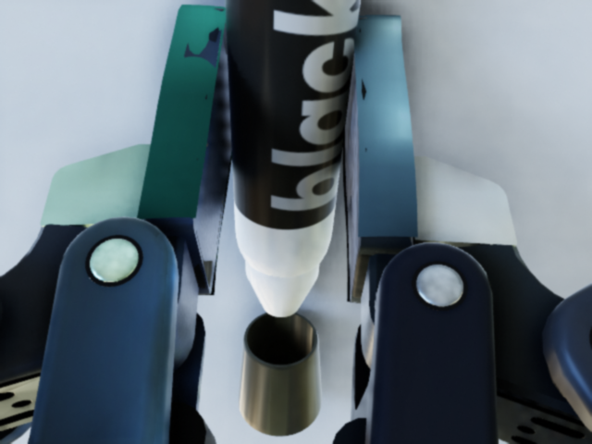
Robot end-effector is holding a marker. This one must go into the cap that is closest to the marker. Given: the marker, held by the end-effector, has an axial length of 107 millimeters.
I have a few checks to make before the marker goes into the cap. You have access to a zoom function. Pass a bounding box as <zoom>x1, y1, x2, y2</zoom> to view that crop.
<zoom>120, 110, 420, 410</zoom>
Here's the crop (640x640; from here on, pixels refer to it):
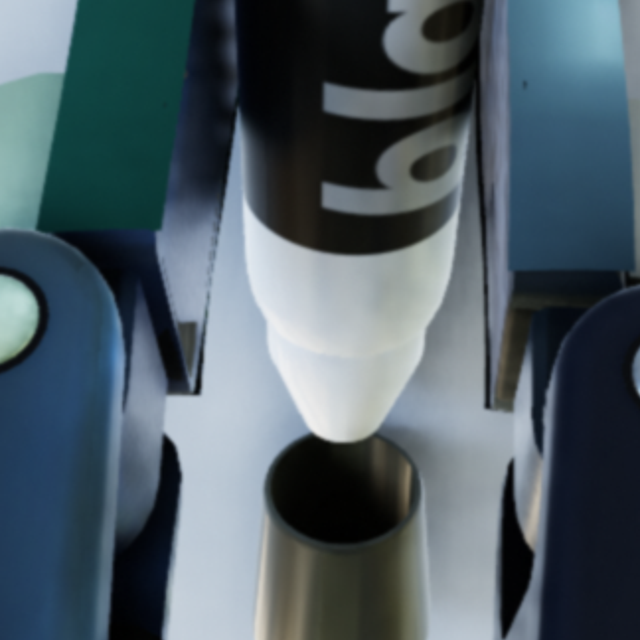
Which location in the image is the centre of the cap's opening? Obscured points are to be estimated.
(343,485)
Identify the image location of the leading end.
(343,410)
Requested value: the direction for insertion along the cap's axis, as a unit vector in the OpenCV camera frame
[-0.02, 0.78, 0.62]
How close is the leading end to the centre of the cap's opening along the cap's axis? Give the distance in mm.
8 mm
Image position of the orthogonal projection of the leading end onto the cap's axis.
(343,427)
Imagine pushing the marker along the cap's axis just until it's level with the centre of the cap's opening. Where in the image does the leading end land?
(342,468)
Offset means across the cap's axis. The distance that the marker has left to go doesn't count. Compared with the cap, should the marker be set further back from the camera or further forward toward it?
Further forward
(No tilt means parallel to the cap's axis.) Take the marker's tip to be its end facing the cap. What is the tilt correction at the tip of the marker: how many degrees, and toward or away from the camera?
3° toward the camera
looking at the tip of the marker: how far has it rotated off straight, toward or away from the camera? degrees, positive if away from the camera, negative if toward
+3°
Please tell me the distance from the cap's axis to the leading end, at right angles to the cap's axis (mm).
2 mm
